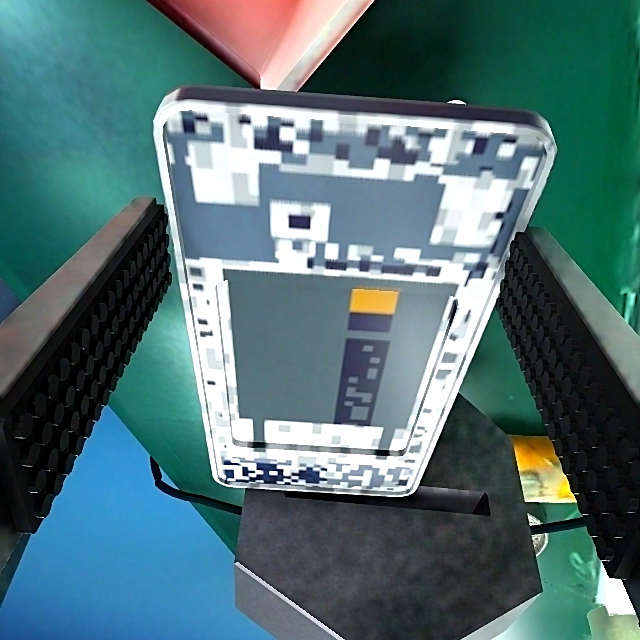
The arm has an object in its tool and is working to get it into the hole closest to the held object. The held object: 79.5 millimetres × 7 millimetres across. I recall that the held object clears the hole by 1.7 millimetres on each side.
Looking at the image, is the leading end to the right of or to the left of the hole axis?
Left
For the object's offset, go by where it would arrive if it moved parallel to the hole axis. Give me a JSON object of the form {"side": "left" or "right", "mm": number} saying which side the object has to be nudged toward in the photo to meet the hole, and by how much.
{"side": "right", "mm": 29}
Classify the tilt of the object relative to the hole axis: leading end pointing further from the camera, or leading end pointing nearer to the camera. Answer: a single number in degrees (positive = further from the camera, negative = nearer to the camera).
+4
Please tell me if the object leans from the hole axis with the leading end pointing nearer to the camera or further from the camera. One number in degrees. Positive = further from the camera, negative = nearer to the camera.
+4
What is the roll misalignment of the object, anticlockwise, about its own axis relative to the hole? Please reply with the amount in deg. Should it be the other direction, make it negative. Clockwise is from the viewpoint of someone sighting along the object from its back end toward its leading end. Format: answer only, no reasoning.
+1
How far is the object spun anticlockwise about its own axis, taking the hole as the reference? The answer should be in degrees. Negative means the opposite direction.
+1
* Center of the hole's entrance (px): [387, 494]
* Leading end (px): [314, 484]
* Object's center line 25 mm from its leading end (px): [318, 454]
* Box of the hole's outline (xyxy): [283, 473, 490, 516]
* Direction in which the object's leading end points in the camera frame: [-0.06, 0.64, 0.76]
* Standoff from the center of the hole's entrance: 0.002 m
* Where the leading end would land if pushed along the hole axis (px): [314, 486]
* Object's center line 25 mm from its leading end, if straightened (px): [320, 450]
